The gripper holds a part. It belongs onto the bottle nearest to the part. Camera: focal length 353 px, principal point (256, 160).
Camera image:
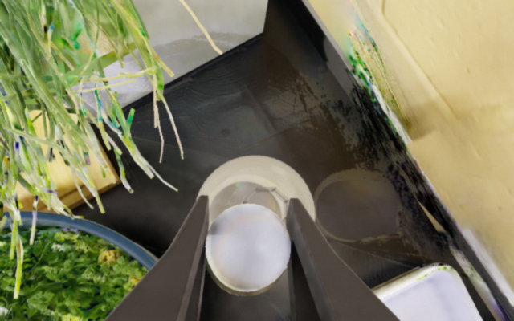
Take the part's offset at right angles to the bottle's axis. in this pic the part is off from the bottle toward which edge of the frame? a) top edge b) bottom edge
b
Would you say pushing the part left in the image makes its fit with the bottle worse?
Yes
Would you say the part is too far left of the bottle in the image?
Yes
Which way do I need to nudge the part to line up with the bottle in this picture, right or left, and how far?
Right, 12.7 mm
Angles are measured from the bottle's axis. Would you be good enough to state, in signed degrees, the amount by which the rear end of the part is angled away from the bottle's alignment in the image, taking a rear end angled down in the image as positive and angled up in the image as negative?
-12°
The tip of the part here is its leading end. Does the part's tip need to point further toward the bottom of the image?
No
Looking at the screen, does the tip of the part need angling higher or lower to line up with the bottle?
Higher
